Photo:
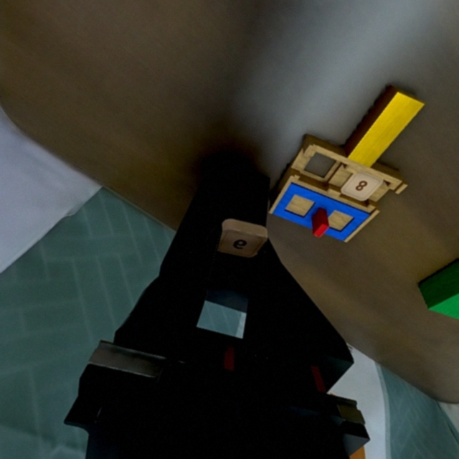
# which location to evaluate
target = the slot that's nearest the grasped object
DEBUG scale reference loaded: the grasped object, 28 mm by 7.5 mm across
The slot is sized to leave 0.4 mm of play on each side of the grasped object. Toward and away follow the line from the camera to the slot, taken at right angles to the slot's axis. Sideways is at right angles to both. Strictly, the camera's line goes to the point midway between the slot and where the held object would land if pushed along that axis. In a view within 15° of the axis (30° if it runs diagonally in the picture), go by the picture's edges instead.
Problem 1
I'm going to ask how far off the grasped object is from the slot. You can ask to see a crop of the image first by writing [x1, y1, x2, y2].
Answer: [190, 180, 290, 280]
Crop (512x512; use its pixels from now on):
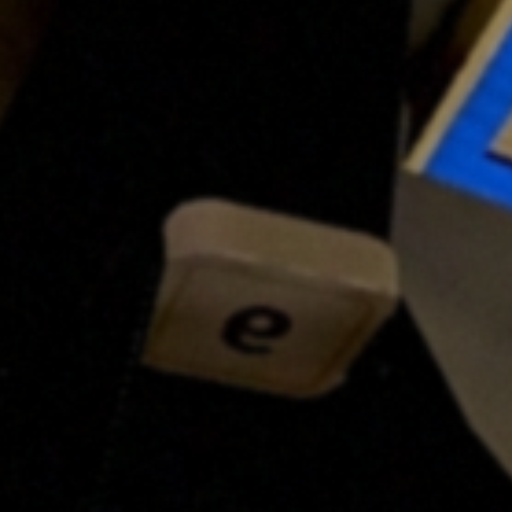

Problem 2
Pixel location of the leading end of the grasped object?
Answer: (224, 359)

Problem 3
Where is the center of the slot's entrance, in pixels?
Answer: (227, 384)

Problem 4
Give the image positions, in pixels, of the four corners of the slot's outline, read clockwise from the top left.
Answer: (130, 326), (332, 395), (326, 443), (116, 373)

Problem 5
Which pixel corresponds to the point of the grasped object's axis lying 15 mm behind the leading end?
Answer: (260, 301)

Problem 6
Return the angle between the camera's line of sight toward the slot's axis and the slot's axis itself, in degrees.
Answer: 40 degrees

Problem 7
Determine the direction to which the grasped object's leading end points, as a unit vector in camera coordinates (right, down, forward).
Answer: [-0.28, 0.54, 0.79]

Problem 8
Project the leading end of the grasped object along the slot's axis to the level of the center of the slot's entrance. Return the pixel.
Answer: (220, 367)

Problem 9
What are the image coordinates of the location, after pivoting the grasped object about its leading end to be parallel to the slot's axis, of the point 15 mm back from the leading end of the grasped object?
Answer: (261, 288)

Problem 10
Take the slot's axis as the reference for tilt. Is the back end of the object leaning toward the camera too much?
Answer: Yes

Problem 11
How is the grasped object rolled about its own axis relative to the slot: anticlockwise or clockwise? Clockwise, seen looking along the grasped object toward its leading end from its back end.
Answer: anticlockwise

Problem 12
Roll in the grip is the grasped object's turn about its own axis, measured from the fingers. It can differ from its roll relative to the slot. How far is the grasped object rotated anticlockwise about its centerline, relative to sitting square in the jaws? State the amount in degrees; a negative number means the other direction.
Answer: 6

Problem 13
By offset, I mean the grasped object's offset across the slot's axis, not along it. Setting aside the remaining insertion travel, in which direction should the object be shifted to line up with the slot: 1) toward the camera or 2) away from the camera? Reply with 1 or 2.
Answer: 1

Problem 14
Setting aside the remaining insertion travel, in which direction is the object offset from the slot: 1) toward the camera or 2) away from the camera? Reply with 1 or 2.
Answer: 2
